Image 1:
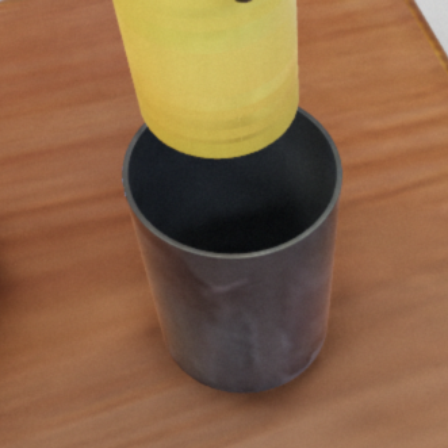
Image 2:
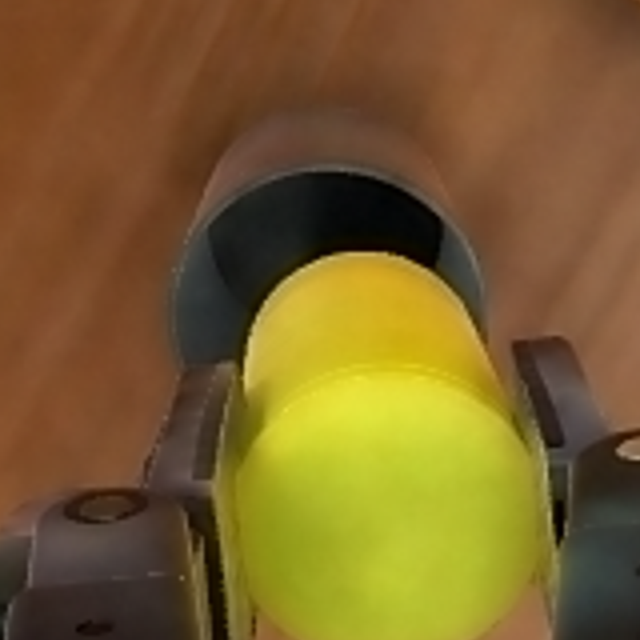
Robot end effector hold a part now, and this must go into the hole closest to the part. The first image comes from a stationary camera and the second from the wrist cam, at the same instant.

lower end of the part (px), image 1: [220, 98]
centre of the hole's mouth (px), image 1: [234, 168]
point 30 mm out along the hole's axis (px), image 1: [225, 55]
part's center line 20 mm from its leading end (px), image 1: [208, 14]
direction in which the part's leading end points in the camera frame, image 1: [-0.08, 0.48, 0.87]
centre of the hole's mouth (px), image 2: [328, 319]
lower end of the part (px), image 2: [362, 363]
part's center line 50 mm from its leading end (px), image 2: [382, 493]
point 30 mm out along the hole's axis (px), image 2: [330, 385]
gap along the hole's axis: 15 mm
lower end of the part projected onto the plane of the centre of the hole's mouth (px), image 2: [359, 330]
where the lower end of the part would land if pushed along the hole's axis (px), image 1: [224, 152]
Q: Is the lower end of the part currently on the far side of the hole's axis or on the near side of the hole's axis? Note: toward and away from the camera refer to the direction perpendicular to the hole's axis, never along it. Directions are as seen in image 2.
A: far side
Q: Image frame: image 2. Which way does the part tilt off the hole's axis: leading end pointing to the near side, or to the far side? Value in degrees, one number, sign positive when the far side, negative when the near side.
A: 2
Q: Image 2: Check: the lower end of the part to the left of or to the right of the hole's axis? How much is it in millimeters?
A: right, 4 mm
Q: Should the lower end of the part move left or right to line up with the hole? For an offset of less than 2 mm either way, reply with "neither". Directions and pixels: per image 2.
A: left
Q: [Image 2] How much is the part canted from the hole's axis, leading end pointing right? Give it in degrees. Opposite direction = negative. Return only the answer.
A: -1
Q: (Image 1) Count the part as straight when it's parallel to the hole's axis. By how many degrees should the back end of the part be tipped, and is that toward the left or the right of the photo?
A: 2°, toward the right.
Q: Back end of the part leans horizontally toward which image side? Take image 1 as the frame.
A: Left
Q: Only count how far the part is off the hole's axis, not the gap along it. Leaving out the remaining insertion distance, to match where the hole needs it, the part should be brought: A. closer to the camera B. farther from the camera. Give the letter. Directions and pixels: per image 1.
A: A
